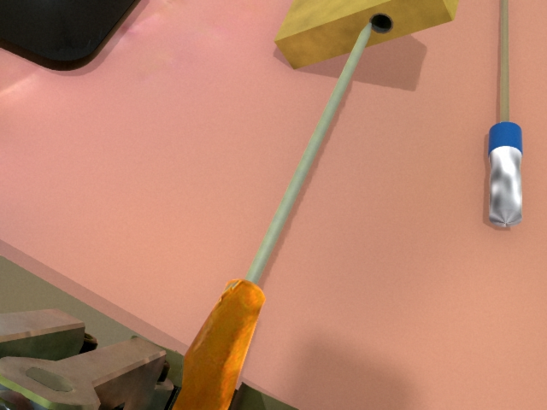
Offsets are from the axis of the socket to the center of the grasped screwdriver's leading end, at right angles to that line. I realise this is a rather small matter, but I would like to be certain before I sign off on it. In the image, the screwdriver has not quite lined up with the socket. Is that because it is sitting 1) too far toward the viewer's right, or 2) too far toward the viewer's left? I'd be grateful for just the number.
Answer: 2
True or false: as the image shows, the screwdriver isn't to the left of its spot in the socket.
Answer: False
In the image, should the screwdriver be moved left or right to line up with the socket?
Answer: Right
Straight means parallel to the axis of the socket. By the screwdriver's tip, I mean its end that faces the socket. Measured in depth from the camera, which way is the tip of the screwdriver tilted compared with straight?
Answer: Away from the camera
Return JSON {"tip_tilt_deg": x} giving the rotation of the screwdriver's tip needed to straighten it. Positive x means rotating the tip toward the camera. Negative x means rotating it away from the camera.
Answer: {"tip_tilt_deg": 2}
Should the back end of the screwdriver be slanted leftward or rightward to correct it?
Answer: It should be slanted rightward.
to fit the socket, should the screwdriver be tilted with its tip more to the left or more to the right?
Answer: left
